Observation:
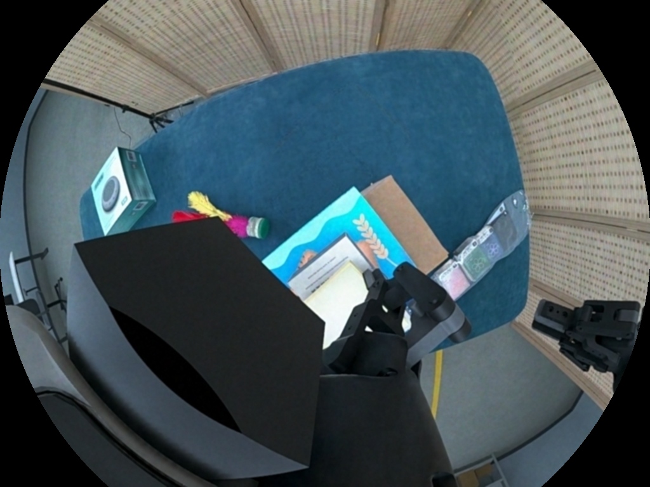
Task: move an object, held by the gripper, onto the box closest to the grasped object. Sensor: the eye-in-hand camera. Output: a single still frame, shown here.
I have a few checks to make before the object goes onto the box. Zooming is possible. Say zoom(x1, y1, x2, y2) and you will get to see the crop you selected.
zoom(210, 160, 430, 380)
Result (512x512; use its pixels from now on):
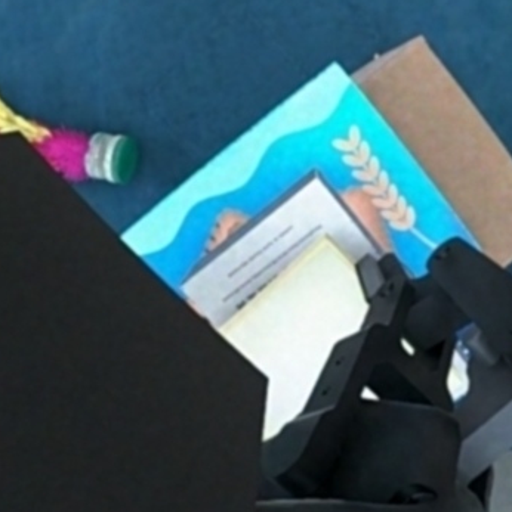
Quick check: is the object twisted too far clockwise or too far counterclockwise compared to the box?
counterclockwise
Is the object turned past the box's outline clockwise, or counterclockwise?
counterclockwise
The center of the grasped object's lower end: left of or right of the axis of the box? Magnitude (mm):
left, 6 mm
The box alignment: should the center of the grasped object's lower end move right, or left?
right
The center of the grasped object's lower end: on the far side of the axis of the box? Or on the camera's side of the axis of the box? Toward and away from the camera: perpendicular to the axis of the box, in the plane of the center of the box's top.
far side
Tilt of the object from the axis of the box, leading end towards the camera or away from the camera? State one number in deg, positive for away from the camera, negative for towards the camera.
0
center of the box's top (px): (338, 341)
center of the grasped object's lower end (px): (324, 359)
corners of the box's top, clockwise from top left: (177, 287), (317, 174), (482, 382), (351, 468)
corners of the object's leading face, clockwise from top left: (191, 351), (325, 230), (452, 360), (321, 461)
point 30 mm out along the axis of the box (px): (342, 379)
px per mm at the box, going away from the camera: 2.3
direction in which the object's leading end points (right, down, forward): [0.05, -0.18, 0.98]
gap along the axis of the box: 2 mm
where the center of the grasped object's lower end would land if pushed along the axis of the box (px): (324, 357)
